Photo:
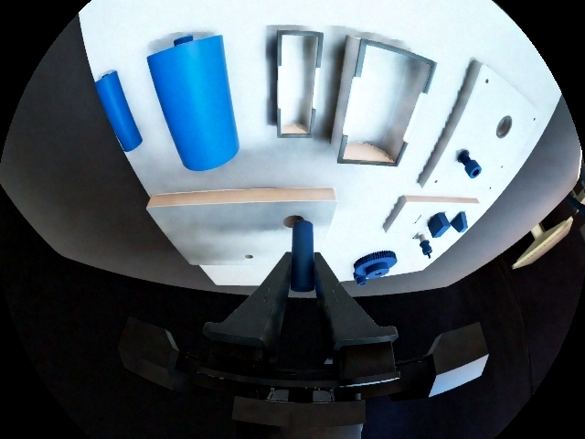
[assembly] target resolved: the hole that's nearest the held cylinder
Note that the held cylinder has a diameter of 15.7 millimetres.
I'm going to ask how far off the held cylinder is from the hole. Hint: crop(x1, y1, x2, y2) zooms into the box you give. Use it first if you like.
crop(250, 210, 370, 330)
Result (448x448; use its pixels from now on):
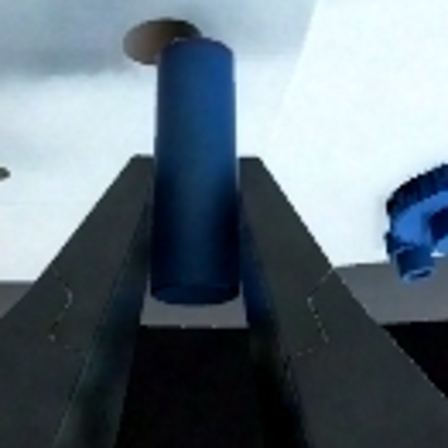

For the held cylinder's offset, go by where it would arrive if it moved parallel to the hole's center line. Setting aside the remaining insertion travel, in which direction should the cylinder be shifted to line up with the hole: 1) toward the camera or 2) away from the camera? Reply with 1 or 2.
2

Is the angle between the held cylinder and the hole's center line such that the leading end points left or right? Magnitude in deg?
Right, 5°
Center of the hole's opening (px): x=162, y=44
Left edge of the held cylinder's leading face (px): x=156, y=58
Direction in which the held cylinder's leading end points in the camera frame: [0.03, -0.83, 0.56]
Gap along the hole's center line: 5.3 mm
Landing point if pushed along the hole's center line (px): x=193, y=36
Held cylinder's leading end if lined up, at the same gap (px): x=164, y=65
